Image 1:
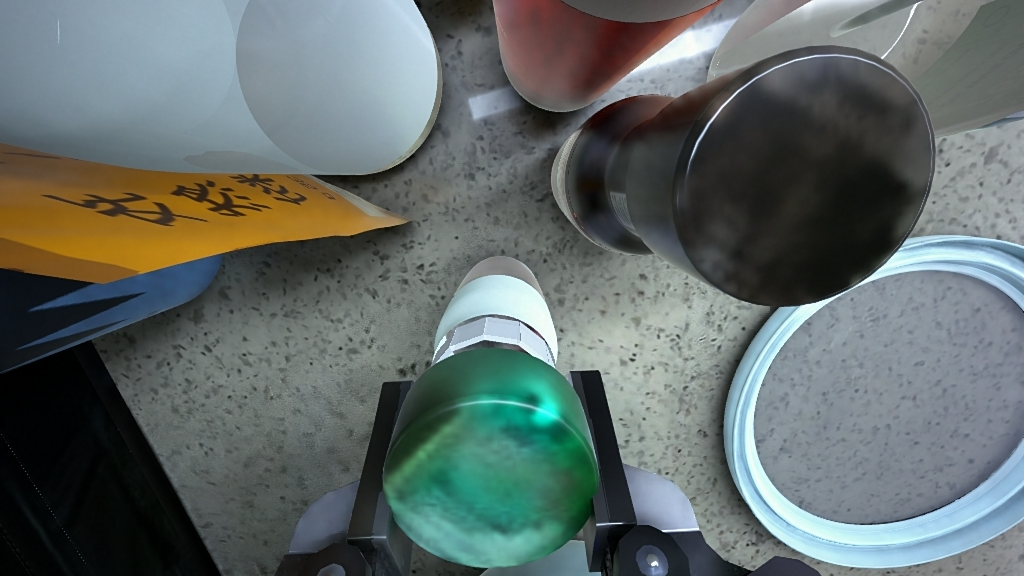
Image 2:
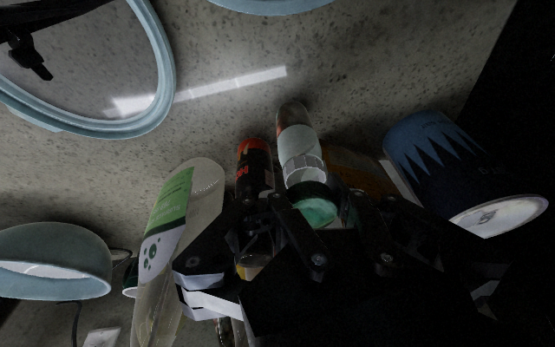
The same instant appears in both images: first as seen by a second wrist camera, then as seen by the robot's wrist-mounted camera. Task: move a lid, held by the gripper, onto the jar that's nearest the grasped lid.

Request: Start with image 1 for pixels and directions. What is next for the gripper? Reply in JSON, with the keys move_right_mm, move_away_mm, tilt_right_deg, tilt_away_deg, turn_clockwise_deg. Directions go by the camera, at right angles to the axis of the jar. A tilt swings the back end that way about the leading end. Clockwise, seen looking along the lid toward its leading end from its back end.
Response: {"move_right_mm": -1.0, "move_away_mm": 2.2, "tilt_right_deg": -2, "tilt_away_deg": -6, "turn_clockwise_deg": 0}
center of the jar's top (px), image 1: (491, 399)
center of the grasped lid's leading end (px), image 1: (493, 429)
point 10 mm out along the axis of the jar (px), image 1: (489, 420)
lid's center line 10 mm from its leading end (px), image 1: (492, 462)
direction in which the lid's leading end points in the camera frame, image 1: [-0.02, -0.36, 0.93]
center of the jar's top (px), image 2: (305, 181)
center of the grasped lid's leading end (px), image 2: (307, 199)
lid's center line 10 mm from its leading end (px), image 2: (309, 208)
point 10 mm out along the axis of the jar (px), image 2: (307, 190)
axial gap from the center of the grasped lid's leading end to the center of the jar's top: 17.3 mm
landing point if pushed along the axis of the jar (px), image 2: (303, 182)
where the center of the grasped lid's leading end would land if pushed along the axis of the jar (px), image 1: (496, 392)
